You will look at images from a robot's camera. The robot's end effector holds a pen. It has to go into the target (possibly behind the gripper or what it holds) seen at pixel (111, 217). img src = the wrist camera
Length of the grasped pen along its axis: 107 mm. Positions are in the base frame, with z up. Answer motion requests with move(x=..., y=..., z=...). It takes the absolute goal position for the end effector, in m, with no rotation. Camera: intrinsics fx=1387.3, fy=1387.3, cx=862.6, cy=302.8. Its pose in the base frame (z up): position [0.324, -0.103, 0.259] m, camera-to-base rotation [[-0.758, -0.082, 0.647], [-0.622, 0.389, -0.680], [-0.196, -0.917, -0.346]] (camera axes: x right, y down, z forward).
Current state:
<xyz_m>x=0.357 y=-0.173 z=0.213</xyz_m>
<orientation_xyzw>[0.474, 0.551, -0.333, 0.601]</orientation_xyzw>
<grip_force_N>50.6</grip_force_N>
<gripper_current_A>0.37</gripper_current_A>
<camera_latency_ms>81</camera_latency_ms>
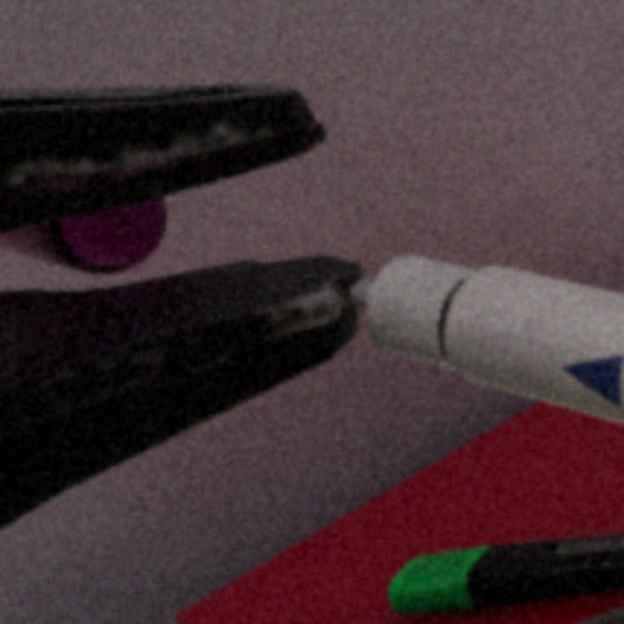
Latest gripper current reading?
0.37 A
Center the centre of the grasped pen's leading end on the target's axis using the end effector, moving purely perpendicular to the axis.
move(x=0.357, y=-0.168, z=0.219)
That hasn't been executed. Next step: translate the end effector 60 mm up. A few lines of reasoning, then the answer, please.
Now at x=0.357 y=-0.173 z=0.213
Move by x=0.000 y=0.000 z=0.060
x: 0.357 + 0.000 = 0.357
y: -0.173 + 0.000 = -0.173
z: 0.213 + 0.060 = 0.273
Answer: move(x=0.357, y=-0.173, z=0.273)
